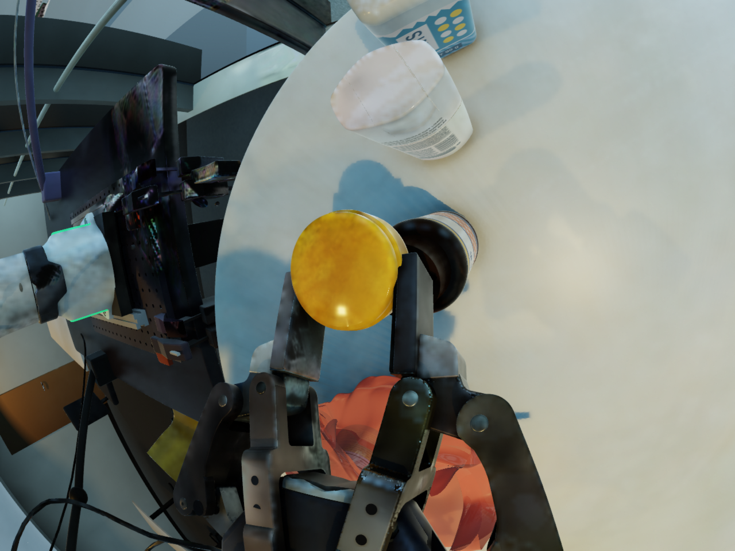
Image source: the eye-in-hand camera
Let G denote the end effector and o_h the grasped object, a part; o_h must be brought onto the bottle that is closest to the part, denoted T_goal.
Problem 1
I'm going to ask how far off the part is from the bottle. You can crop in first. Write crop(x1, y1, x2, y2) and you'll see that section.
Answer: crop(250, 150, 470, 370)
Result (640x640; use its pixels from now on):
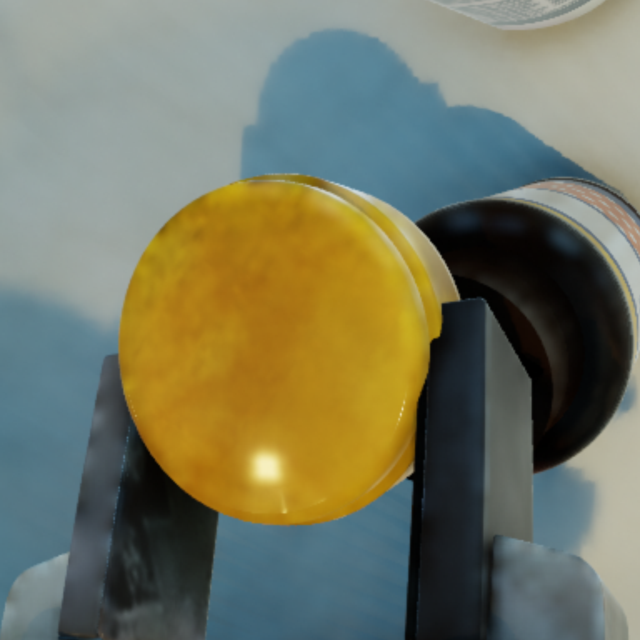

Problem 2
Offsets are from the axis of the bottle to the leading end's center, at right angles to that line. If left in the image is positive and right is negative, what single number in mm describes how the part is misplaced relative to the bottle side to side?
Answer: +11 mm

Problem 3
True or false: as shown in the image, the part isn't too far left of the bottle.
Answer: False

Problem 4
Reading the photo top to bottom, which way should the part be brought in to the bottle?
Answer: Toward the bottom

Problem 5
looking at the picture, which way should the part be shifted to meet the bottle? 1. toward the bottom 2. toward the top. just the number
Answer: 1

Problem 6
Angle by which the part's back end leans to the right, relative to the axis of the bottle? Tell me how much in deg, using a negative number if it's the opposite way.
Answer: -2

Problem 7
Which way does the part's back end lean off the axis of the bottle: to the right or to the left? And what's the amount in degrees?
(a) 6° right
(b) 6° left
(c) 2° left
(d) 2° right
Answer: c

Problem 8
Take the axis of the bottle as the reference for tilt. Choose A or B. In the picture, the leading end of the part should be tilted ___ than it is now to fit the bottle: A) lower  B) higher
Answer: B

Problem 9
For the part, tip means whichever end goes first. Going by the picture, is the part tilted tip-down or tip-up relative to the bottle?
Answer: tip-down
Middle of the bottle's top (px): (442, 385)
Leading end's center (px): (313, 346)
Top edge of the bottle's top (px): (445, 272)
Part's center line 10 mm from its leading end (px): (274, 351)
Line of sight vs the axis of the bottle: 23°
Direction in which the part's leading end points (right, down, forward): [0.42, -0.08, 0.90]
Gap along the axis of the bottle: 19 mm
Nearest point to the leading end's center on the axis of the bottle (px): (397, 423)
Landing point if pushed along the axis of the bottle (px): (368, 317)
